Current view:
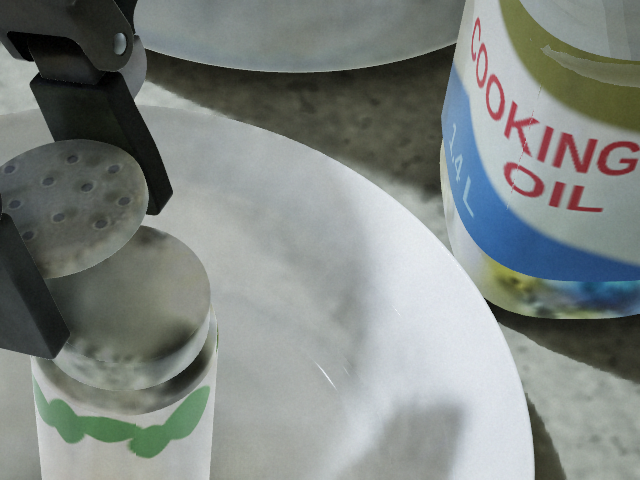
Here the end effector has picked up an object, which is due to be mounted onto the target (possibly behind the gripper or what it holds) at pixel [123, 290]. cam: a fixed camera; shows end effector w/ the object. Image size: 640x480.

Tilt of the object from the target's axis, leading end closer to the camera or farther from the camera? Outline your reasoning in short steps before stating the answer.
Leading end at (61, 215)
10 mm back along its center line: (48, 181)
If it were straight, that would be at (59, 186)
The difference has a component of 6.0 px farther from the camera
At about 3.7 px/mm, that's 6.0 / 3.7 = 1.6 mm
Its upper end leans asin(1.6 / 10) = 9° that way, so its leading end points closer to the camera
Answer: closer
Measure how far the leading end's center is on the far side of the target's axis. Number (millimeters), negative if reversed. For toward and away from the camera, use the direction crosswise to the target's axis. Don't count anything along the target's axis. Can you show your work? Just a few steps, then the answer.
Leading end at (61, 215), target at (123, 290)
Gap along the axis ≈ 35.8 mm
Pushed straight on, it lands at (67, 309)
Its miss has a component of 17.0 px closer to the camera
Scale that way ≈ 3.51 px/mm
Offset = 17.0 / 3.51 = 4.8 mm
Answer: -4.8
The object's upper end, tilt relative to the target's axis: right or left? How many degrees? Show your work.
Leading end at (61, 215)
10 mm back along its center line: (48, 181)
If it were straight, that would be at (59, 186)
The difference has a component of 10.9 px left
At about 4.81 px/mm, that's 10.9 / 4.81 = 2.3 mm
Its upper end leans asin(2.3 / 10) = 13° that way, so its leading end points right
Answer: left, 13°
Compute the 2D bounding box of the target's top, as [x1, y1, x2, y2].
[36, 221, 210, 363]
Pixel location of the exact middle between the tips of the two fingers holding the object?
(80, 270)
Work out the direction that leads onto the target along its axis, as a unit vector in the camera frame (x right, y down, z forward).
[-0.08, 0.60, 0.80]
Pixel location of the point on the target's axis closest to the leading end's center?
(122, 195)
